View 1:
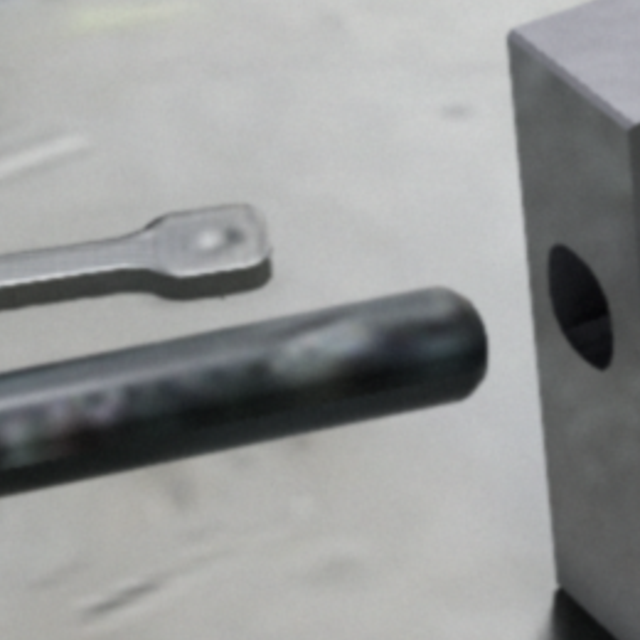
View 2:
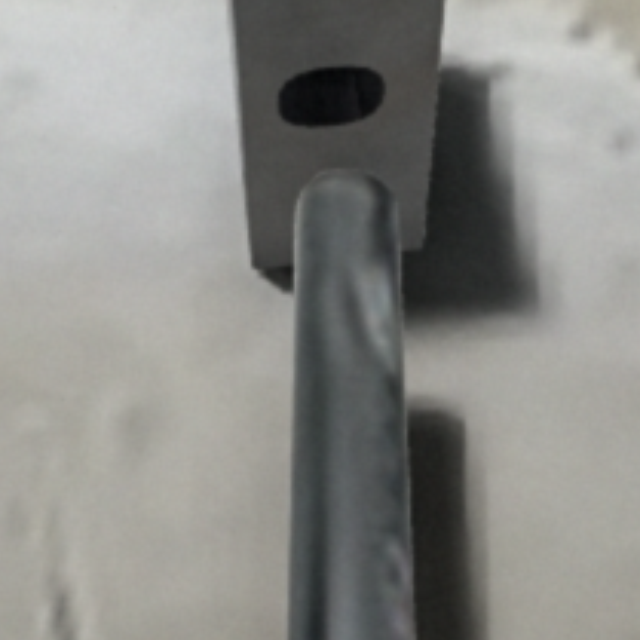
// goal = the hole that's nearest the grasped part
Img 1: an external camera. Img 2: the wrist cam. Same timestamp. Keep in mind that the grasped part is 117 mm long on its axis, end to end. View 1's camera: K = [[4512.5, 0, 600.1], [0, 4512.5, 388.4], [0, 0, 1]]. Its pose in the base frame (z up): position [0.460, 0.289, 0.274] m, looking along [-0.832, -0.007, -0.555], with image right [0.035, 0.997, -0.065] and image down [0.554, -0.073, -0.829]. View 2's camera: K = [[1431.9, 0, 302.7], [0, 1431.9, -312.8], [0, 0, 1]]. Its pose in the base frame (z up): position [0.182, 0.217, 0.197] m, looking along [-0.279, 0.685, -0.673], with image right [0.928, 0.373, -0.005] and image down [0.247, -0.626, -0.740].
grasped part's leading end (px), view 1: (476, 337)
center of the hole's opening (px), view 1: (580, 307)
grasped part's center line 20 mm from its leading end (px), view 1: (235, 387)
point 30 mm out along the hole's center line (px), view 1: (246, 433)
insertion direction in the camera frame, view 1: [0.86, -0.33, 0.40]
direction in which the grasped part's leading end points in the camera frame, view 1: [0.92, -0.19, 0.34]
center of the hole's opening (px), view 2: (331, 97)
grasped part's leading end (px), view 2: (346, 187)
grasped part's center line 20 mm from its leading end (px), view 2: (348, 418)
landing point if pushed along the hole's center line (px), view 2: (331, 92)
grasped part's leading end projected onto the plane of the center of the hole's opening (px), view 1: (579, 298)
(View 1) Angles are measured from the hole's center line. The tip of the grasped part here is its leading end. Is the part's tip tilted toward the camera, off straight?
Yes.
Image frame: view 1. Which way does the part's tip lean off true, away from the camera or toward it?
Toward
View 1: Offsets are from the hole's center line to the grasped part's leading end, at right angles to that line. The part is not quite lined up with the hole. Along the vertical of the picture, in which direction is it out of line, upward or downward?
Upward
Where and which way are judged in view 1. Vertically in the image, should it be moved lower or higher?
Lower
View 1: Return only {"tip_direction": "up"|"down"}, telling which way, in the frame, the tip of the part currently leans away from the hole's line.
{"tip_direction": "down"}
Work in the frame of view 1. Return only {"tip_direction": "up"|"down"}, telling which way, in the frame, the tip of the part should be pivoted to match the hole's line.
{"tip_direction": "up"}
